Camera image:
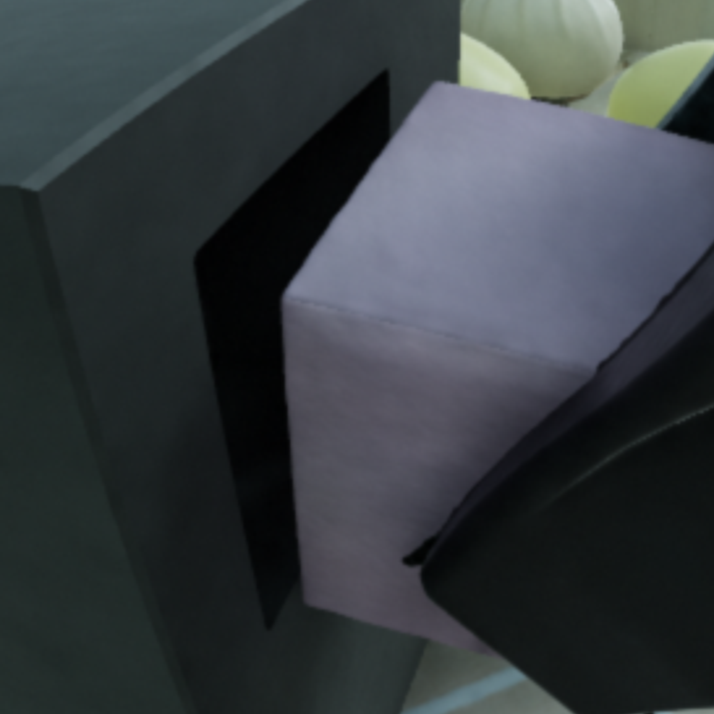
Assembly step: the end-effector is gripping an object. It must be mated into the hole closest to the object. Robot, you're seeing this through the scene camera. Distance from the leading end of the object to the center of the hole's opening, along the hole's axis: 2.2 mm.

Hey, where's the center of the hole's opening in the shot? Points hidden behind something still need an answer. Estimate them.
[324, 345]
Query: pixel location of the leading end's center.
[359, 342]
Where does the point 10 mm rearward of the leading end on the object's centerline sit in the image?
[463, 366]
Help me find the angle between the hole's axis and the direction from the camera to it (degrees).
69
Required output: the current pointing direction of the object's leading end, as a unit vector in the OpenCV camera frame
[-0.96, -0.25, 0.09]
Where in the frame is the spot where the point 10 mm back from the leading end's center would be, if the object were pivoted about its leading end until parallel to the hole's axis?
[463, 360]
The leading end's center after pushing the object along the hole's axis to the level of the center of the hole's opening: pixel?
[336, 338]
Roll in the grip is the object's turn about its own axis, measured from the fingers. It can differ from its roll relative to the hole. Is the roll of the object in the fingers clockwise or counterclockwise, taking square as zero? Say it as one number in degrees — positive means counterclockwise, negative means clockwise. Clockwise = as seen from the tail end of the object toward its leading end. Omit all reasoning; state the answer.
8
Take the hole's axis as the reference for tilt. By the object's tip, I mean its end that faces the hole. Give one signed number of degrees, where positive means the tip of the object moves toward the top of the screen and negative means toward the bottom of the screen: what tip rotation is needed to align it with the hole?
-3
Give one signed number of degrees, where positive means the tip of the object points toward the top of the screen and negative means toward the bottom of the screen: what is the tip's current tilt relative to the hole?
3
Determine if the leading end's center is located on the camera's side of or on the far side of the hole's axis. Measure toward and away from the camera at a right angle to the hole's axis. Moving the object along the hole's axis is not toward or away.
Far side
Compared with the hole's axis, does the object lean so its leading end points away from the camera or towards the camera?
Towards
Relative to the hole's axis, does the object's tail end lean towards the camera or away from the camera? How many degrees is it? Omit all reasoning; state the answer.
3 deg away
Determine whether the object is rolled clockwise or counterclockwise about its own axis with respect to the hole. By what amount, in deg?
5 deg counterclockwise
